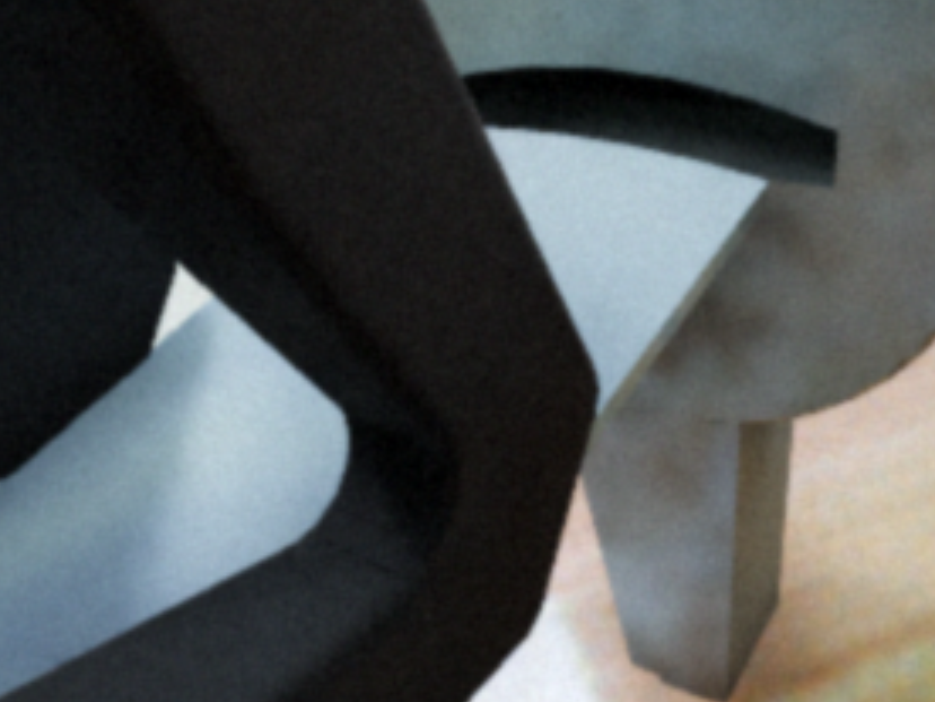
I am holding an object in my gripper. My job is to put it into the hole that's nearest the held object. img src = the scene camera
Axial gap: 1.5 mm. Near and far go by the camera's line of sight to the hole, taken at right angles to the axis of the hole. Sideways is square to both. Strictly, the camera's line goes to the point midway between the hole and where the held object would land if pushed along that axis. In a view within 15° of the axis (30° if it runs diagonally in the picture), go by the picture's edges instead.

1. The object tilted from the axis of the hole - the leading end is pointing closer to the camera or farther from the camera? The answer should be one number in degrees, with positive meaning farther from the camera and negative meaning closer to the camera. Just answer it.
-6

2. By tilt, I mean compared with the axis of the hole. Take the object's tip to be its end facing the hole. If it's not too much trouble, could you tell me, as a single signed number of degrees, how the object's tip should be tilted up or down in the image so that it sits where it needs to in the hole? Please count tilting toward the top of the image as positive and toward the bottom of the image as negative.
-6°

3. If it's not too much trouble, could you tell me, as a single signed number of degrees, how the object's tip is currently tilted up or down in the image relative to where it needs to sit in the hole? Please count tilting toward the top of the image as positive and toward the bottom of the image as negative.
+6°

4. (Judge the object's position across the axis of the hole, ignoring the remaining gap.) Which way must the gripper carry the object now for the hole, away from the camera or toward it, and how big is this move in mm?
Toward the camera, 4 mm.

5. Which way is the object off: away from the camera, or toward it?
away
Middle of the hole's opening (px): (603, 113)
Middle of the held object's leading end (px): (572, 153)
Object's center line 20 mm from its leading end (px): (424, 308)
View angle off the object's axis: 48°
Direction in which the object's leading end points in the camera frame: [0.52, -0.59, 0.61]
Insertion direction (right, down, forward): [0.53, -0.47, 0.70]
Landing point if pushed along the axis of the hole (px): (581, 146)
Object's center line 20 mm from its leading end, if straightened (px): (418, 274)
